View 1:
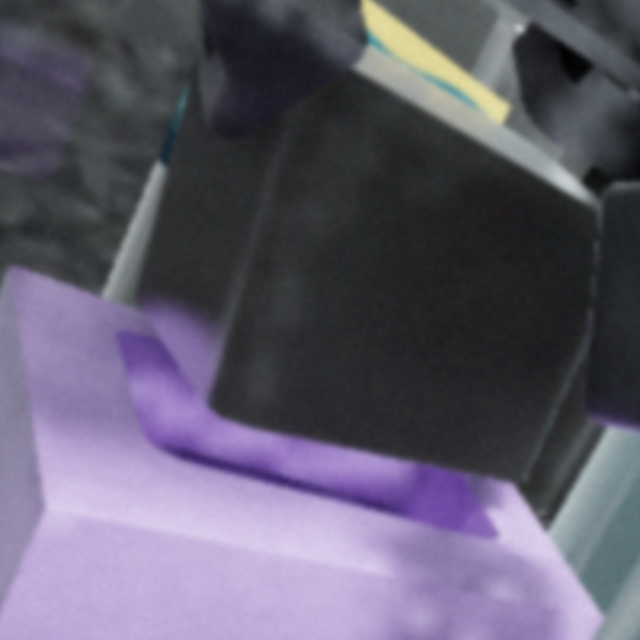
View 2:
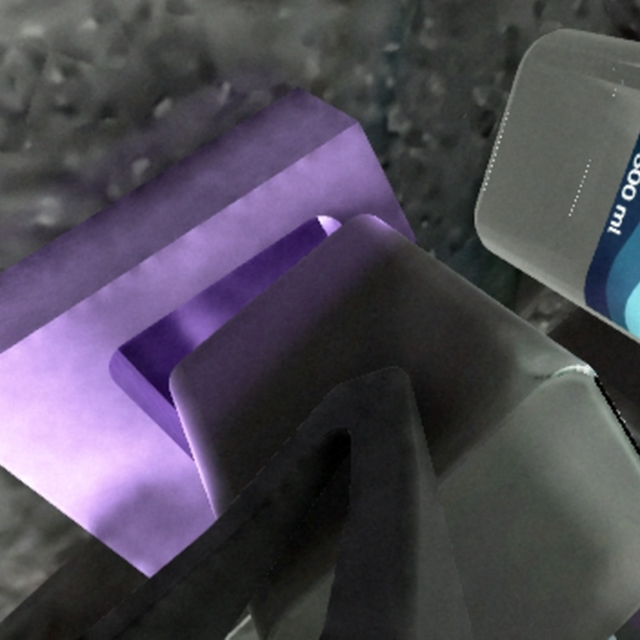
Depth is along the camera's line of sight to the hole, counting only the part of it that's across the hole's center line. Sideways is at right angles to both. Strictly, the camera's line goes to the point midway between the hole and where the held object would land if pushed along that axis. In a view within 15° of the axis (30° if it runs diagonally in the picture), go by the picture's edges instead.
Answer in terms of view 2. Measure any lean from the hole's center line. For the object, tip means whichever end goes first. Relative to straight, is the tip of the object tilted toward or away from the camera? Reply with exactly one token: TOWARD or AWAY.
AWAY
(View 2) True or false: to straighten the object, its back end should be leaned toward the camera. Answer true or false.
false
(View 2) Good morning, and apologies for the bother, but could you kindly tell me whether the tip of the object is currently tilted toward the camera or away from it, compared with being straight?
Away
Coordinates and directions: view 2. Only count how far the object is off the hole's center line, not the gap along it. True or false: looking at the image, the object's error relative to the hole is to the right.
True
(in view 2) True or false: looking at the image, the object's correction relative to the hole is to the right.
False
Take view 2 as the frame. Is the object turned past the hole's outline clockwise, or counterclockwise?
counterclockwise
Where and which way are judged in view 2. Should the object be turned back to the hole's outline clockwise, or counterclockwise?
clockwise
